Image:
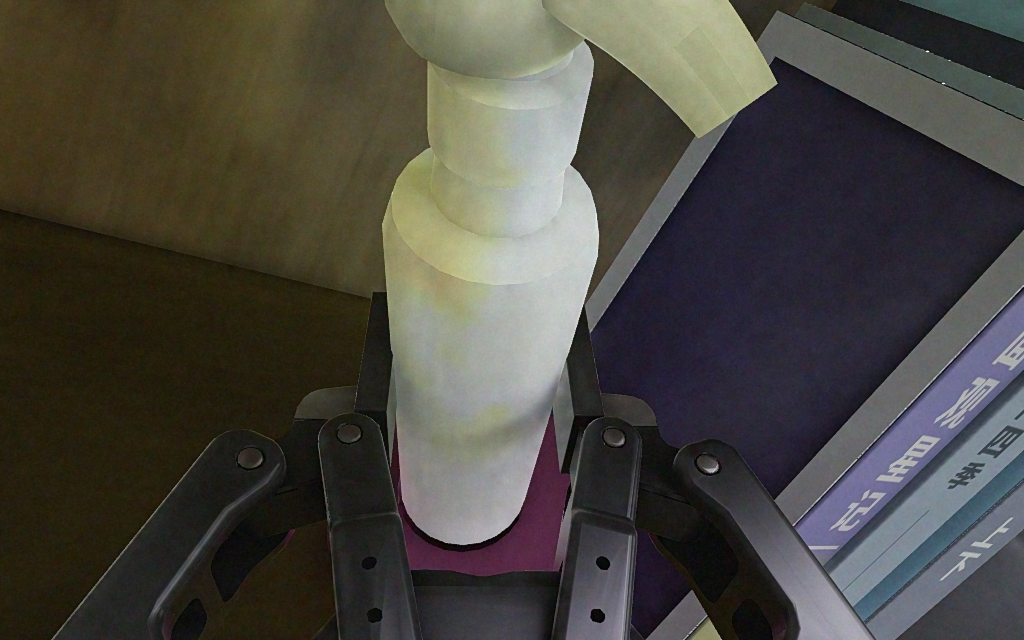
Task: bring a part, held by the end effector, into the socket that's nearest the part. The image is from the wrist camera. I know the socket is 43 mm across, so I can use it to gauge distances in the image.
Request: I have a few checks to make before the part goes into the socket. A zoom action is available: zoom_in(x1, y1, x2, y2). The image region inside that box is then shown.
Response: zoom_in(240, 110, 660, 530)
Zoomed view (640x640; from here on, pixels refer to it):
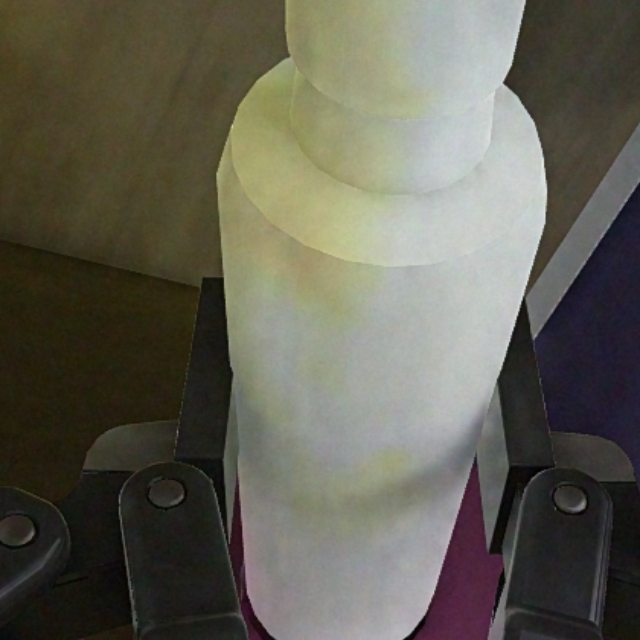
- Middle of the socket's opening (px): (339, 575)
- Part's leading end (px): (341, 569)
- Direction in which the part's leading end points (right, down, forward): [-0.10, 0.58, 0.81]
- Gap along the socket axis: 2 mm
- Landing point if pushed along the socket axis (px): (341, 572)
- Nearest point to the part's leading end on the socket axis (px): (340, 572)
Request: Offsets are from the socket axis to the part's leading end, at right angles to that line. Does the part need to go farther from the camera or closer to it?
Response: Closer to the camera, by 1 mm.
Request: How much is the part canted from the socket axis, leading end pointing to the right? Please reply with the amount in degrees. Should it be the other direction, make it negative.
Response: 1
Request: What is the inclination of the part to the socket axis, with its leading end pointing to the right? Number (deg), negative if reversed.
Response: 1
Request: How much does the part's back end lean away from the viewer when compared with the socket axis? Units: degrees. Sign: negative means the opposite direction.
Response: 1
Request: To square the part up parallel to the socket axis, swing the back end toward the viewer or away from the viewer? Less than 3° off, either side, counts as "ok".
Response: ok
